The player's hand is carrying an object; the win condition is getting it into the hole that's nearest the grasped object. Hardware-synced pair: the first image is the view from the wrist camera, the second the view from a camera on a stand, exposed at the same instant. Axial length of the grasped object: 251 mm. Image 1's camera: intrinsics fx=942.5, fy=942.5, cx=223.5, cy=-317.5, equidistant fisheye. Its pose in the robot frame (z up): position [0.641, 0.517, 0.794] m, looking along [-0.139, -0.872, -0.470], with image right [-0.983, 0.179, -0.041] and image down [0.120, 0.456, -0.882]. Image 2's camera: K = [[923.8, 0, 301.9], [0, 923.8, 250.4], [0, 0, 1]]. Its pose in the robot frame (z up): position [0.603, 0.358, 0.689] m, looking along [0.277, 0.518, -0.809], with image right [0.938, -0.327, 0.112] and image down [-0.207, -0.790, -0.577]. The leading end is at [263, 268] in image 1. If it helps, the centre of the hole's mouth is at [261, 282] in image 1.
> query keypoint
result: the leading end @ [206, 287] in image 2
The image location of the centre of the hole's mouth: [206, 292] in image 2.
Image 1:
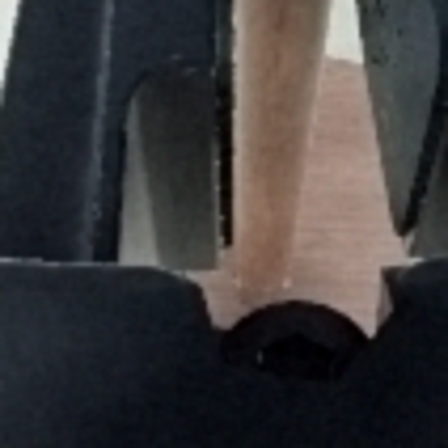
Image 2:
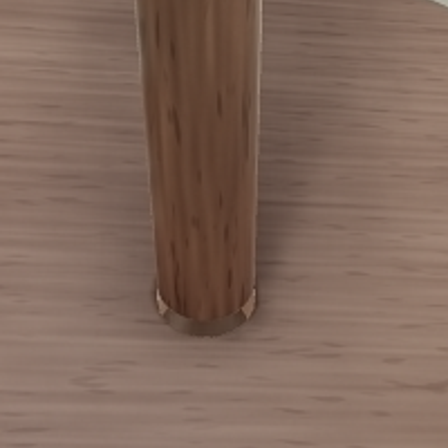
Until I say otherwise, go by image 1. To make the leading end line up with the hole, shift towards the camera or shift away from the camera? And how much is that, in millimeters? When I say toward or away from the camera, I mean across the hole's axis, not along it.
Towards, 1.8 mm

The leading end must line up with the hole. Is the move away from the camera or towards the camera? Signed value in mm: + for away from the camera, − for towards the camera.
-1.8

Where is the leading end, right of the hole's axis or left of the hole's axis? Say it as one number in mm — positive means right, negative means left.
0.3

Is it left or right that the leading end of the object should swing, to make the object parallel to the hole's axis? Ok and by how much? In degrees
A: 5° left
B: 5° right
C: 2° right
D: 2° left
C

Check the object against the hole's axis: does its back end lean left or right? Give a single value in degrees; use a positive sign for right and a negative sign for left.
2

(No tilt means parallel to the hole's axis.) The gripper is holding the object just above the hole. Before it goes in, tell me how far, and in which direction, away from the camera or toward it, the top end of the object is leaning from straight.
11 degrees, toward the camera
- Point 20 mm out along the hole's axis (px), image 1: [260, 243]
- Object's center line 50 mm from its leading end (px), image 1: [269, 195]
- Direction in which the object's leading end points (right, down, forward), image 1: [0.01, 0.78, 0.62]
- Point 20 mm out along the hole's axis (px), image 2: [211, 195]
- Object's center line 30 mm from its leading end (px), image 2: [200, 85]
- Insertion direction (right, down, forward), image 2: [-0.11, 0.58, 0.81]
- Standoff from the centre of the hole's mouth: 4.0 mm
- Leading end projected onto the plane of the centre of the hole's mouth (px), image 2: [205, 304]
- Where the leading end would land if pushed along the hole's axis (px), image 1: [263, 275]

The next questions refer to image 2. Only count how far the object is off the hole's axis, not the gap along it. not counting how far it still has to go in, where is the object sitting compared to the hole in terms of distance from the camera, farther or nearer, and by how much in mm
nearer, 1.8 mm

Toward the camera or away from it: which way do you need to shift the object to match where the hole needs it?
Away
